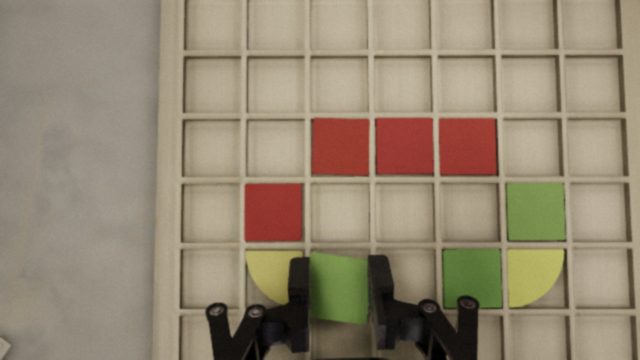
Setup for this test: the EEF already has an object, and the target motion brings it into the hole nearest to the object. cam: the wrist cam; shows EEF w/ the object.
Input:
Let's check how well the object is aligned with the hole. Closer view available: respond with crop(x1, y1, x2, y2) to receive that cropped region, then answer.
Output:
crop(260, 230, 390, 360)
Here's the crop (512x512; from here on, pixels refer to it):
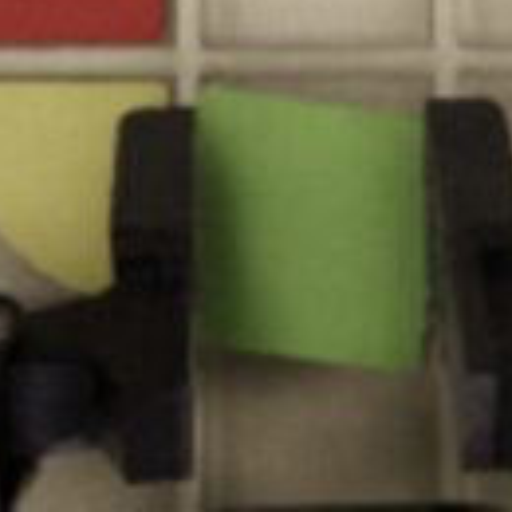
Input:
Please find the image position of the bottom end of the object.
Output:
(307, 224)
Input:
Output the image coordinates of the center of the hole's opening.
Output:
(318, 192)
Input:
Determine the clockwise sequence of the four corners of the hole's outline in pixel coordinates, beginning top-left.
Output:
(200, 73), (435, 73), (437, 312), (200, 313)
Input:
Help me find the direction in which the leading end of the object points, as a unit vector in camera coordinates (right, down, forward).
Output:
[0.01, 0.04, 1.00]
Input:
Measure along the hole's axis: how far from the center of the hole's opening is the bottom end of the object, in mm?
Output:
Unclear from nearly end-on: probably 11 to 32 mm. A side view would settle it.
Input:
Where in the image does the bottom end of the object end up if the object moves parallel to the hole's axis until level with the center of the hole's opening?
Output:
(302, 200)
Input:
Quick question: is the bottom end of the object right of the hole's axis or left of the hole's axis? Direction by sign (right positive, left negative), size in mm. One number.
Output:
-1.8
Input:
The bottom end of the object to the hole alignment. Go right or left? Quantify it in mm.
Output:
1.8 mm right
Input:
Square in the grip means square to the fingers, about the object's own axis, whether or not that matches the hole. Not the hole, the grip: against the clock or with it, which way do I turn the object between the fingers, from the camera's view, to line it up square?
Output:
against
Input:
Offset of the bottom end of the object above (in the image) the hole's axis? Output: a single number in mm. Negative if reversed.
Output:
-0.9
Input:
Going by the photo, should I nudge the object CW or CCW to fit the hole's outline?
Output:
Nudge it 7.7° CCW.
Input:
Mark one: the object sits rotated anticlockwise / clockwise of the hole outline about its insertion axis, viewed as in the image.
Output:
clockwise
